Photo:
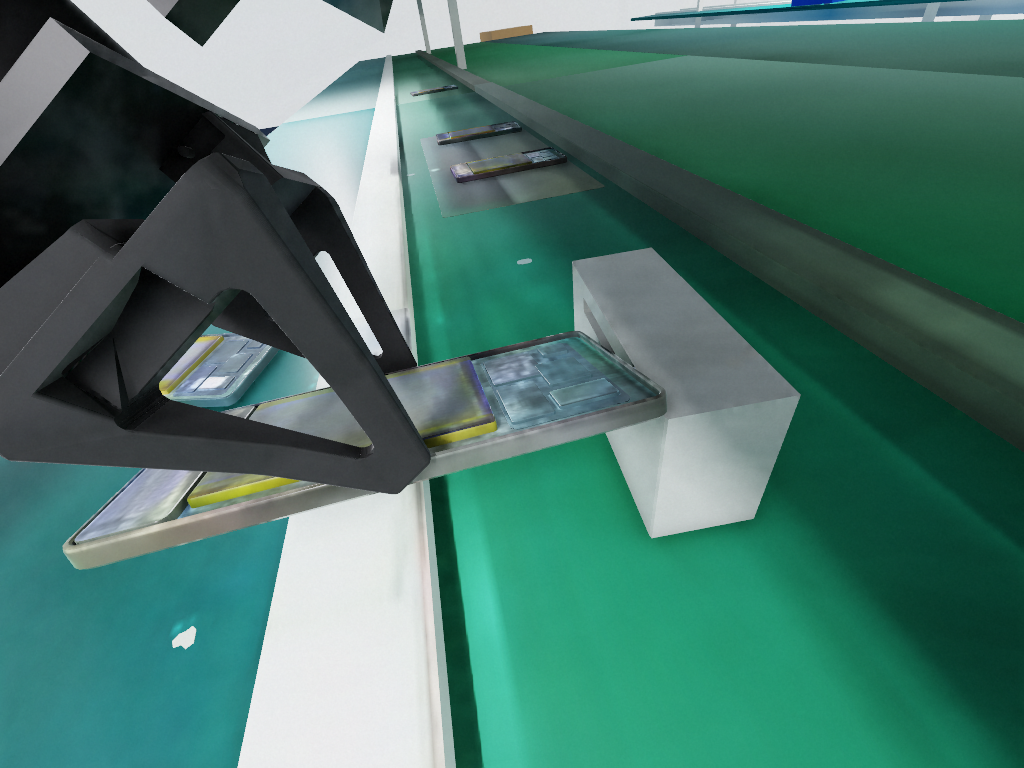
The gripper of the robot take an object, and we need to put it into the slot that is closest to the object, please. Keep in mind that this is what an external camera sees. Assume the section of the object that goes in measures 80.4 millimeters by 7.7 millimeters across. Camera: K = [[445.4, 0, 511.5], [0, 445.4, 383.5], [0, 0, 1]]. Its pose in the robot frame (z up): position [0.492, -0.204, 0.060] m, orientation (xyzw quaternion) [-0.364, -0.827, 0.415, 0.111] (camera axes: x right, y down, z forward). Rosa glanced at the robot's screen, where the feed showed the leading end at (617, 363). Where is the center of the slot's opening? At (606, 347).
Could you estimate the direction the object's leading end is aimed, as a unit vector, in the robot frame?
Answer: [-0.87, 0.50, -0.02]

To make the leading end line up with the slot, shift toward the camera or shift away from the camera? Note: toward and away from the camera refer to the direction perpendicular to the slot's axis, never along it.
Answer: away

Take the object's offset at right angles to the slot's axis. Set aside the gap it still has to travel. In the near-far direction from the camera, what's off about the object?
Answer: It's too near the camera.

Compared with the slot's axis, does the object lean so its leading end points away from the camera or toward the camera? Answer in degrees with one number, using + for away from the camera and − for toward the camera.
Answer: 6

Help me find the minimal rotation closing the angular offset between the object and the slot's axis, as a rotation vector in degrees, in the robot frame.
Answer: [1, 1, -6]

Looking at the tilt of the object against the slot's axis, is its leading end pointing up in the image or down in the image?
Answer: up

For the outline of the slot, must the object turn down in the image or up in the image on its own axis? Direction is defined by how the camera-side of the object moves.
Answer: down

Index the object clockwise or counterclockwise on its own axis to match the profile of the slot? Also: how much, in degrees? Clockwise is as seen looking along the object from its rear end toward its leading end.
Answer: 16° clockwise

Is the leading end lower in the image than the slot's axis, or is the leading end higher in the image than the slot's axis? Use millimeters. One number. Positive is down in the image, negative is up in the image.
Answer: 7

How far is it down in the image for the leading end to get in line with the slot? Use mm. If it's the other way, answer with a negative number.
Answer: -7

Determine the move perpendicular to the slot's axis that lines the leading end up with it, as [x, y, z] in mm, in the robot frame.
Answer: [-17.7, -23.9, -13.7]
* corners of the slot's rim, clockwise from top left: (583, 297), (639, 397), (638, 414), (583, 311)
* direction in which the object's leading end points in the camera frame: [0.96, -0.23, 0.13]
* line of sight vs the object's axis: 69°
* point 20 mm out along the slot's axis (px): (563, 355)
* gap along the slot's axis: 5 mm
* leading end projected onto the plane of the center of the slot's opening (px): (631, 361)
